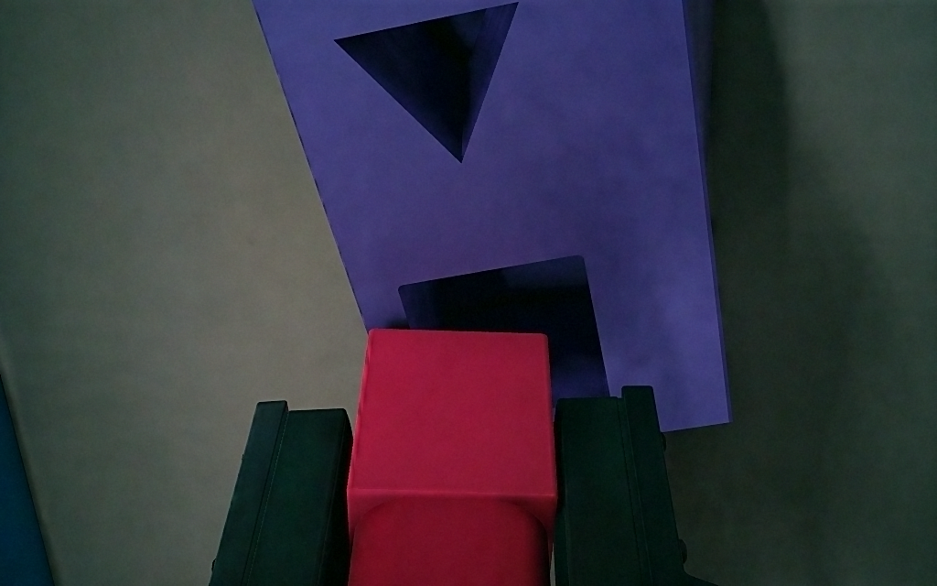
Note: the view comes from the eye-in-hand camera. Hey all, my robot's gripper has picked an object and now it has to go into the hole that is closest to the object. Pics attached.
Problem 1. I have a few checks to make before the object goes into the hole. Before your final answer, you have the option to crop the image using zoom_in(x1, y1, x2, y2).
zoom_in(190, 26, 750, 586)
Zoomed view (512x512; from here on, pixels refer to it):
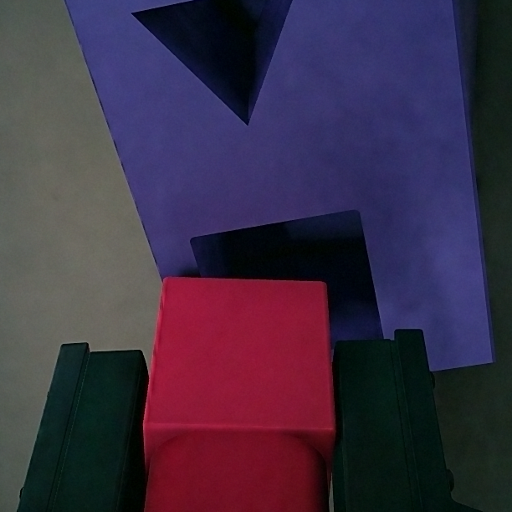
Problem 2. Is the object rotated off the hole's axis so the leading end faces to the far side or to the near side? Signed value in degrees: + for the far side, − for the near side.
0
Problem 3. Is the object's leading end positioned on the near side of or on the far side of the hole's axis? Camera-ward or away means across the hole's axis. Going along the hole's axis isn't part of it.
far side
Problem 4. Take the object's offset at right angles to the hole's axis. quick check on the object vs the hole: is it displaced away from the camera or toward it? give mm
away from the camera, 8.6 mm
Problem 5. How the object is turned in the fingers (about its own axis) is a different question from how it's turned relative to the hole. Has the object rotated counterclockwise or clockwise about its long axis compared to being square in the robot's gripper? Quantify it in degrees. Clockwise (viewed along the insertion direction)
clockwise, 5 degrees
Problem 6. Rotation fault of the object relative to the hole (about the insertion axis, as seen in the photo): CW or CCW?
CW
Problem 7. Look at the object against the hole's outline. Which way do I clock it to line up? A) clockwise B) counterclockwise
B
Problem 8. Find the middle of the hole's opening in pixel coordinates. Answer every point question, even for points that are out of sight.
(290, 291)
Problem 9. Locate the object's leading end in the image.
(243, 341)
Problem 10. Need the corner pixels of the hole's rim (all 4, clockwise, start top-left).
(188, 238), (358, 208), (384, 341), (229, 365)
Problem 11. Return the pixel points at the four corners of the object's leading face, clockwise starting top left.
(163, 275), (327, 280), (316, 401), (167, 397)
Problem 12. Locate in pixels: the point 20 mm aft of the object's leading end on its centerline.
(240, 413)
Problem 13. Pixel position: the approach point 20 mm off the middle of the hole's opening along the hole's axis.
(291, 360)
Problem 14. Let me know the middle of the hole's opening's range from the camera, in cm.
20.1 cm
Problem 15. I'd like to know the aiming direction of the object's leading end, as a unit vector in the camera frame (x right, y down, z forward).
[0.02, -0.58, 0.81]
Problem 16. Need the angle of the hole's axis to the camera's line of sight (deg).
39 degrees
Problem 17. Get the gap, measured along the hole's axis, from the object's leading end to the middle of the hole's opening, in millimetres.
5.4 mm
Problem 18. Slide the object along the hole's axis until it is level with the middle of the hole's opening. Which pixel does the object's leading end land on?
(244, 324)
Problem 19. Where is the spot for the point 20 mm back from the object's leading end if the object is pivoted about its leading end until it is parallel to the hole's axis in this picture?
(240, 414)
